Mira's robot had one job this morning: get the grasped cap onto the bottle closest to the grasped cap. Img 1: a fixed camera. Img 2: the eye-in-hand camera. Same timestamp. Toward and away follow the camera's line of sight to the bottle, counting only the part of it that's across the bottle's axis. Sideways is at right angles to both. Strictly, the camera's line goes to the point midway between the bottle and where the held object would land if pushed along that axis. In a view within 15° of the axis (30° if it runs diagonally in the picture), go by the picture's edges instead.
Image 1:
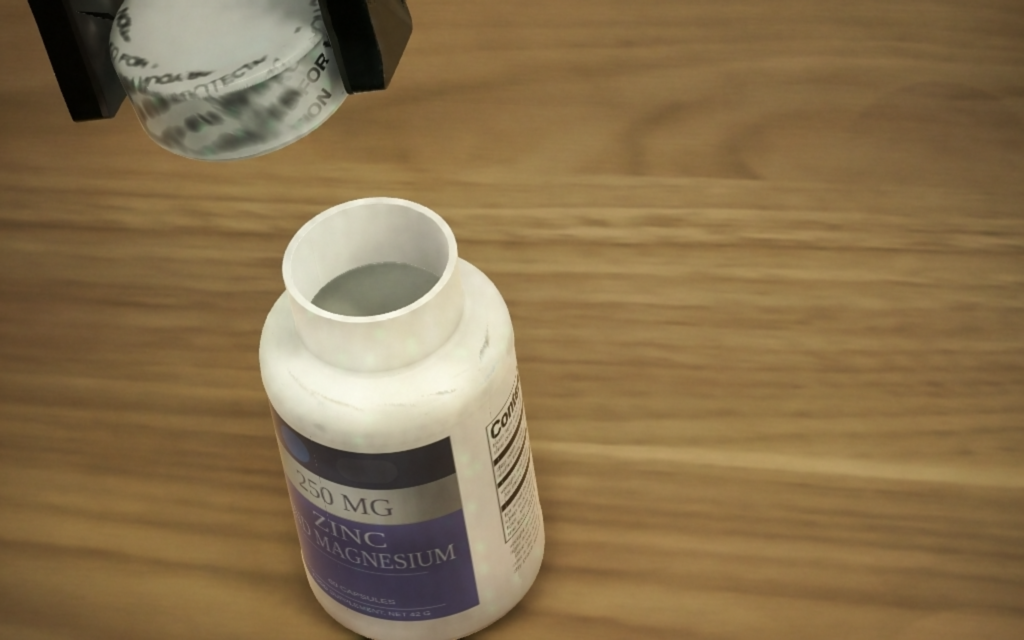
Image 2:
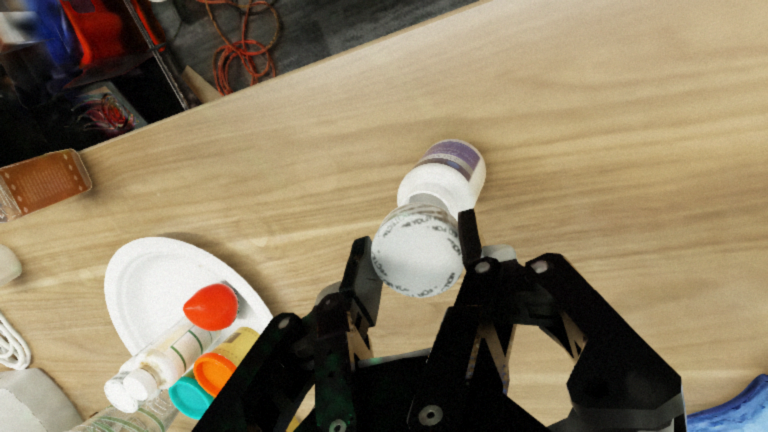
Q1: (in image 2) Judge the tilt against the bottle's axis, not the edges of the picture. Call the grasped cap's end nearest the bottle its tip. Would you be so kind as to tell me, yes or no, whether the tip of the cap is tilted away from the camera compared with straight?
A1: Yes

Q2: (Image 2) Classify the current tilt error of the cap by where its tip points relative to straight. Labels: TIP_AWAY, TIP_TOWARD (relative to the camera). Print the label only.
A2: TIP_AWAY

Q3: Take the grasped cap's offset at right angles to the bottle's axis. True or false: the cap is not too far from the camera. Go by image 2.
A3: True

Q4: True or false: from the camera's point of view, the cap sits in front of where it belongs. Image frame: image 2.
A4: True

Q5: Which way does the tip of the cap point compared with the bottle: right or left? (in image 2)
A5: Left

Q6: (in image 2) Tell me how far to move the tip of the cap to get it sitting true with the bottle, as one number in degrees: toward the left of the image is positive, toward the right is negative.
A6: -6°

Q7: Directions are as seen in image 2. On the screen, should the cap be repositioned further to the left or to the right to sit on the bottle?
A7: It should be repositioned further to the left.

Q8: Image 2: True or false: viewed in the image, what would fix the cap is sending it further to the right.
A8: False

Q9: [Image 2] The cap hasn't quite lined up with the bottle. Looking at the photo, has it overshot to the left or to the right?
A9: It has overshot to the right.
